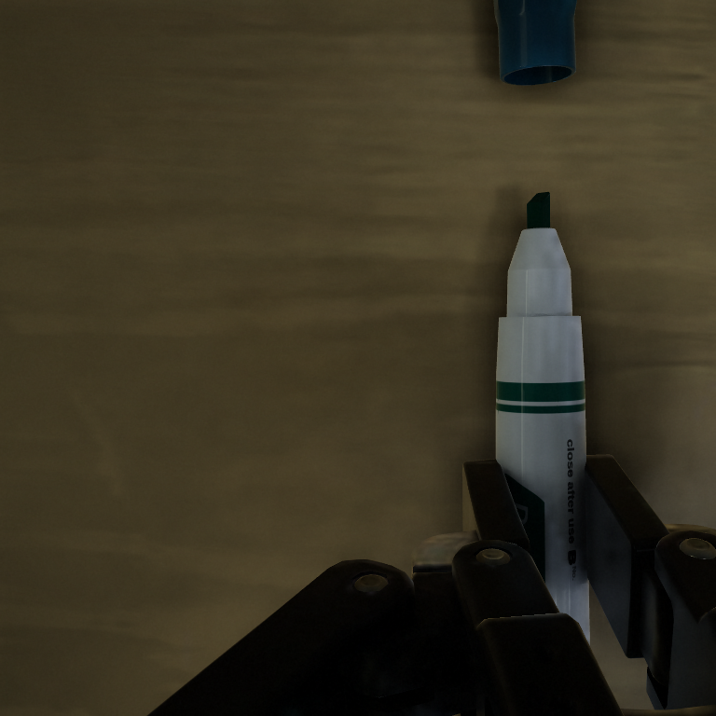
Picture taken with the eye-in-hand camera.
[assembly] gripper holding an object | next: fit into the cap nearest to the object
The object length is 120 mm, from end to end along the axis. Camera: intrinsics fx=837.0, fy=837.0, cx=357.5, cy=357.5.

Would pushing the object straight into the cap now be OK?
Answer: Yes. It's lined up and straight, so push it straight in.
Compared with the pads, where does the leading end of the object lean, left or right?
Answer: Right
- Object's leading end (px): (540, 191)
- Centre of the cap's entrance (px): (537, 75)
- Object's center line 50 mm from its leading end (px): (542, 445)
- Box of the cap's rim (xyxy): [504, 66, 571, 84]
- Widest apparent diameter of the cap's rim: 68 px
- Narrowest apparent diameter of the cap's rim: 17 px
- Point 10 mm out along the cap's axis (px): (539, 127)
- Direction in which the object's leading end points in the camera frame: [-0.02, -1.00, -0.04]
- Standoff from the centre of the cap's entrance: 22.7 mm
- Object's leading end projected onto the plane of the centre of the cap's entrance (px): (535, 73)
